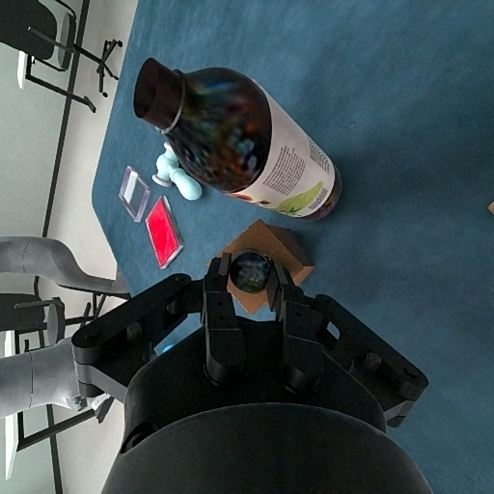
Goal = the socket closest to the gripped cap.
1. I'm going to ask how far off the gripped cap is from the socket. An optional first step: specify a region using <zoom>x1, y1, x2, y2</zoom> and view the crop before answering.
<zoom>210, 210, 310, 310</zoom>
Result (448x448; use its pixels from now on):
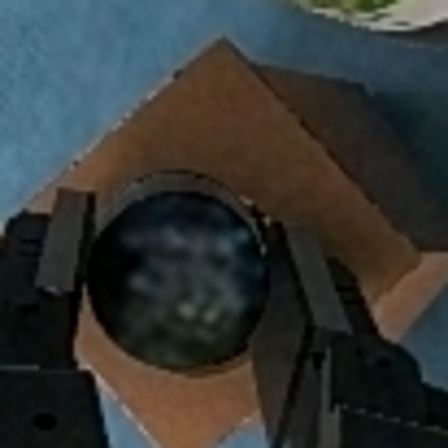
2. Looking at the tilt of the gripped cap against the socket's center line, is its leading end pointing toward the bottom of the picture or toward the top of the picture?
Up
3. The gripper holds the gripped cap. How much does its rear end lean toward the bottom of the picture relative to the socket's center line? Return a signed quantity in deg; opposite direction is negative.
14.6
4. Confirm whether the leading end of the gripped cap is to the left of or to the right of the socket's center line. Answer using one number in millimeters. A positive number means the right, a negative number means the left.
-4.2
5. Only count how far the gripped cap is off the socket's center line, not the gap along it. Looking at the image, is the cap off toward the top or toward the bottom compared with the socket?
It's off toward the top of the image.
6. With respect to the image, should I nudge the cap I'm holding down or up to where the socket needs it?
down
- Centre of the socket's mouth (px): (197, 280)
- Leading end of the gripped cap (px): (174, 252)
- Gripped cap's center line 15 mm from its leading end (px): (177, 278)
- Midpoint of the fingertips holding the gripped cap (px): (174, 273)
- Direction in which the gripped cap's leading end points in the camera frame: [-0.03, -0.19, 0.98]
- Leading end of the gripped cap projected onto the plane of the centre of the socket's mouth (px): (174, 252)
